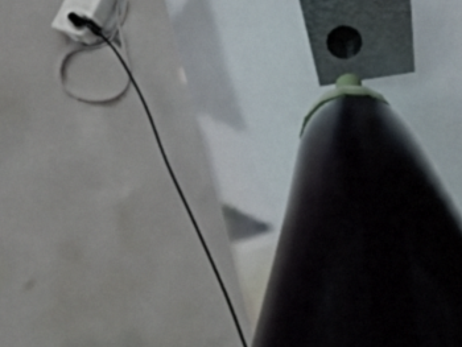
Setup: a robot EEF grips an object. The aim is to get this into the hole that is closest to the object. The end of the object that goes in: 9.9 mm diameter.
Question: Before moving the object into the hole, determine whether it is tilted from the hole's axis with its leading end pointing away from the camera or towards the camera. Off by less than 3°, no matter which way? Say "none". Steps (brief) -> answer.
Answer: If it were straight, the object would be seen about 32° from end-on
It's seen about 33° from end-on
Its tail end leans 33 - 32 = 1° away from the camera, so its leading end points towards the camera
Final answer: none
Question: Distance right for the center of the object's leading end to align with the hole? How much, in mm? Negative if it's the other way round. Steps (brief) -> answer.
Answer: Leading end at (348, 85), hole at (344, 42)
Gap along the axis ≈ 23.0 mm
Pushed straight in, it lands at (346, 50)
Its miss has a component of 1.3 px right
Scale that way ≈ 2.89 px/mm
Offset = 1.3 / 2.89 = 0.4 mm
Final answer: -0.4
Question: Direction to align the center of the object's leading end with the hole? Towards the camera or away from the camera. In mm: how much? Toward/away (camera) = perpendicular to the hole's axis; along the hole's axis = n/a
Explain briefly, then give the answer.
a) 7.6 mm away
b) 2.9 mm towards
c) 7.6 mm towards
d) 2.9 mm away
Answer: Leading end at (348, 85), hole at (344, 42)
Gap along the axis ≈ 23.0 mm
Pushed straight in, it lands at (346, 50)
Its miss has a component of 7.7 px away from the camera
Scale that way ≈ 2.7 px/mm
Offset = 7.7 / 2.7 = 2.9 mm
Final answer: b
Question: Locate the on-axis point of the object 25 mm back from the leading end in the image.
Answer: (351, 137)
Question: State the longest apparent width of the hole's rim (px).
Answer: 36
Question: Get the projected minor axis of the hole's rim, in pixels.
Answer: 33
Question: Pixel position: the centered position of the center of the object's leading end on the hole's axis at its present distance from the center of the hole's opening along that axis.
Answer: (346, 77)
